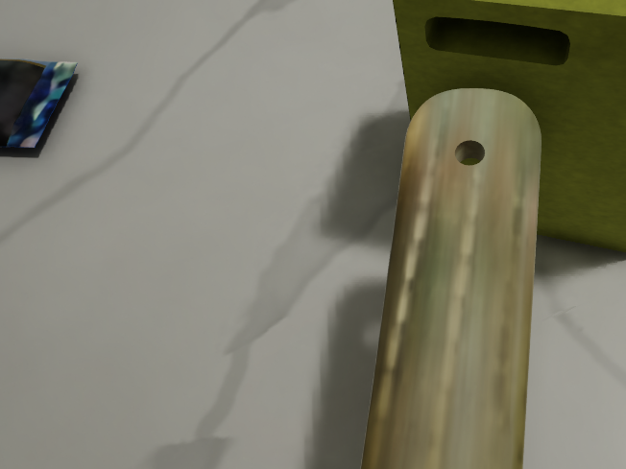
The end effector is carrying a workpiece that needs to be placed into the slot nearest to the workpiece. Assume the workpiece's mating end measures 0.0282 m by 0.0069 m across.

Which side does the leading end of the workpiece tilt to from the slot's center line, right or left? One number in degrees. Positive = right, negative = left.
-8
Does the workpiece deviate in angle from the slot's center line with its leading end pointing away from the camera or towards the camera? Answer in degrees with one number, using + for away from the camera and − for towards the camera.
0
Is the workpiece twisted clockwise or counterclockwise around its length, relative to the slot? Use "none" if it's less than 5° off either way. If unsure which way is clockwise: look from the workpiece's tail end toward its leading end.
none
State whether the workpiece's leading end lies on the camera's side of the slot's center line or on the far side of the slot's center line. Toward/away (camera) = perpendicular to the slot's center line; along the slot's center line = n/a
Far side
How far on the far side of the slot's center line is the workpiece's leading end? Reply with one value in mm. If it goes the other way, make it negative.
+5
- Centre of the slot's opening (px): (495, 40)
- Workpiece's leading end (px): (476, 93)
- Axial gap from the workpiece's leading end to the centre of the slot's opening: 12 mm
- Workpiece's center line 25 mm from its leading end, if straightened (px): (449, 187)
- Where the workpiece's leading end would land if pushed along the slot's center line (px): (488, 53)
